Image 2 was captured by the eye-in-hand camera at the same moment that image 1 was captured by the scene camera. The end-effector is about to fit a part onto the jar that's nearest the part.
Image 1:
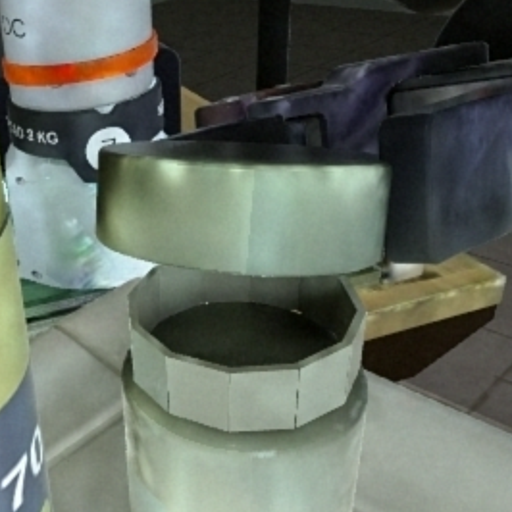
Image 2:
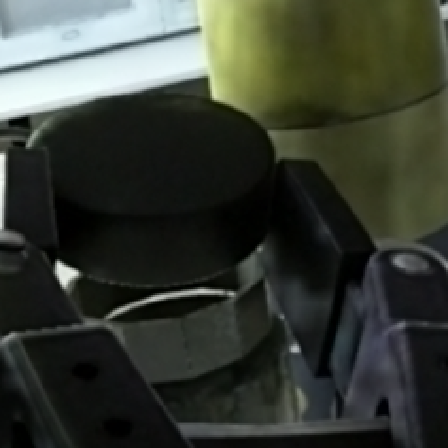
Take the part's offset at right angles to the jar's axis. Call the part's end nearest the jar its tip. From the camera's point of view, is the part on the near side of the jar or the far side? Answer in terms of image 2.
The far side.

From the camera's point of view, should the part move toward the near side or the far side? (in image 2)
Toward the near side.

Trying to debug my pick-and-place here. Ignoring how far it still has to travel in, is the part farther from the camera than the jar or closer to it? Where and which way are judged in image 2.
Farther

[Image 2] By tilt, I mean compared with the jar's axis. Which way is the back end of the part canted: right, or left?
It's canted right.

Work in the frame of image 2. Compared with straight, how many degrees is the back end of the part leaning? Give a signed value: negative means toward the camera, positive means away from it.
-16°

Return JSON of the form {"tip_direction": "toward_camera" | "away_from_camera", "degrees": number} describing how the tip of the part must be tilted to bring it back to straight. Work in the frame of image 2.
{"tip_direction": "toward_camera", "degrees": 16}

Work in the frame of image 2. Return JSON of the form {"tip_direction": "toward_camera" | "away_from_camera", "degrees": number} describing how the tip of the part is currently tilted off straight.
{"tip_direction": "away_from_camera", "degrees": 16}
